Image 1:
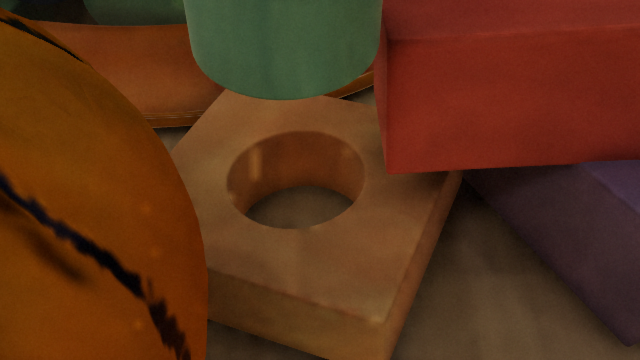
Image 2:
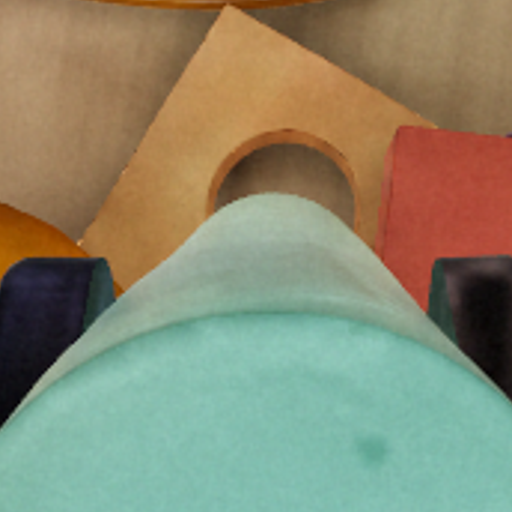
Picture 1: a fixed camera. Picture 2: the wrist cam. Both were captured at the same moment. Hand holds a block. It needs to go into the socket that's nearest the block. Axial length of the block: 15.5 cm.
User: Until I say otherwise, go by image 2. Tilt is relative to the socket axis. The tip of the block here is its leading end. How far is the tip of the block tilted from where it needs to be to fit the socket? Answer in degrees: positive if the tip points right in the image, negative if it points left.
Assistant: -2°

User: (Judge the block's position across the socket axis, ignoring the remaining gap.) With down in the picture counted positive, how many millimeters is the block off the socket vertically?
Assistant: 18.9 mm

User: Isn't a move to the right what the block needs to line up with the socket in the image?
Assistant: Yes

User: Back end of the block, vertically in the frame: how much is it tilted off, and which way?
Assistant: 7°, down

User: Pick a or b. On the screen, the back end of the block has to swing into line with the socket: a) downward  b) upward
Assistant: b
